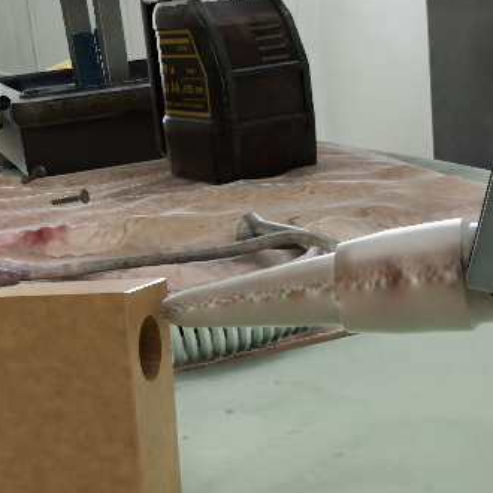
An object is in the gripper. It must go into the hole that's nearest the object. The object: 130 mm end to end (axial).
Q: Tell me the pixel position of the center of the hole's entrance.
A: (150, 348)

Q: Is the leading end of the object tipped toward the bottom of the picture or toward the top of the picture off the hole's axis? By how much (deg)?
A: down, 5 deg

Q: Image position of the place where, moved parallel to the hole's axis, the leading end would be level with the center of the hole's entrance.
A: (159, 311)

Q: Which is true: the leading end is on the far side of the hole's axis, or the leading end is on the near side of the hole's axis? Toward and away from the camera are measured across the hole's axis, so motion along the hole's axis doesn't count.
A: far side

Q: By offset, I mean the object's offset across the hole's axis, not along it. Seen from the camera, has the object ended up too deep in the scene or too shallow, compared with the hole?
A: Too deep

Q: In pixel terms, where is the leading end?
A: (166, 311)

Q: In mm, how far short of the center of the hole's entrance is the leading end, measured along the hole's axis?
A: 1 mm

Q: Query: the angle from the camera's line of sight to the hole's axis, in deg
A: 71 deg

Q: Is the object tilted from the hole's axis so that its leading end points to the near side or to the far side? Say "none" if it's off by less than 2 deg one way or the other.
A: far side

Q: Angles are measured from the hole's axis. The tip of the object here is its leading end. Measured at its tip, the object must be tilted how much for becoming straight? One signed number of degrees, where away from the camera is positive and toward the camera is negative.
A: -3°

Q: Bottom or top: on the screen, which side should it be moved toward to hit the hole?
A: bottom

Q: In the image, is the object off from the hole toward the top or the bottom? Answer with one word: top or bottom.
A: top

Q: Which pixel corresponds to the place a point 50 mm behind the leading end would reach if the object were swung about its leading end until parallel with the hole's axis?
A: (428, 303)

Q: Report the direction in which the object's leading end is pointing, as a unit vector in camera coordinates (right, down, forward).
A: [-0.94, 0.12, 0.32]
